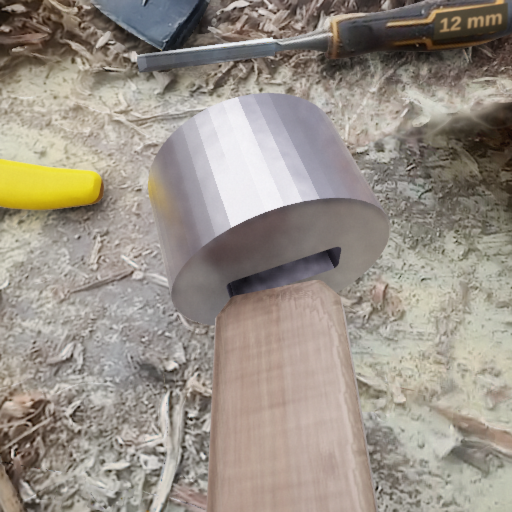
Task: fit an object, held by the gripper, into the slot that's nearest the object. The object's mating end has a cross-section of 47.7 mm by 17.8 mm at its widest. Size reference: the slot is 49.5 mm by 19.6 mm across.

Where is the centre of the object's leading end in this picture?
[278, 297]
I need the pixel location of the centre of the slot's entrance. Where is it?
[284, 275]
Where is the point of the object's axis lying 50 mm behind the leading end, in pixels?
[286, 434]
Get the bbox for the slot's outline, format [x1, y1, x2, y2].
[223, 245, 341, 303]
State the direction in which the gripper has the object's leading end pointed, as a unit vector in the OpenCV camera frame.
[-0.02, -0.79, 0.61]
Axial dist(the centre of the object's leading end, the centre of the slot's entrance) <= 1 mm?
No
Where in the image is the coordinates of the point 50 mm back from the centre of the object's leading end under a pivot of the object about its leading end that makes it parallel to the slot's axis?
[327, 431]
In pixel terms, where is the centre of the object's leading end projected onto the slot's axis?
[294, 300]
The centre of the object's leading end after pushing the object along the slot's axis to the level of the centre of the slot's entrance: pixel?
[268, 271]
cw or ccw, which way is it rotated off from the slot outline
ccw
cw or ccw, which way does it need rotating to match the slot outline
cw
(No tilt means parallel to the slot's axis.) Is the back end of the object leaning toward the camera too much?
Yes
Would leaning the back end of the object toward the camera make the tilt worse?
Yes
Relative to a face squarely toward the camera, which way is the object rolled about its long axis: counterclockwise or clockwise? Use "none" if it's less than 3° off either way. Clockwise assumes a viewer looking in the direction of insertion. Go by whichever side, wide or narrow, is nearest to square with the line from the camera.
Counterclockwise
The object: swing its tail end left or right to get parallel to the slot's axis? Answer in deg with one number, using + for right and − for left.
14
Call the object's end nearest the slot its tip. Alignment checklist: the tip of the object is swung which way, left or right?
right
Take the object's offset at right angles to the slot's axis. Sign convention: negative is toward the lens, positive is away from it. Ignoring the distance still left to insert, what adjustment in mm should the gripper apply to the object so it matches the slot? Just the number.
8.2
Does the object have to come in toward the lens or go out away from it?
out
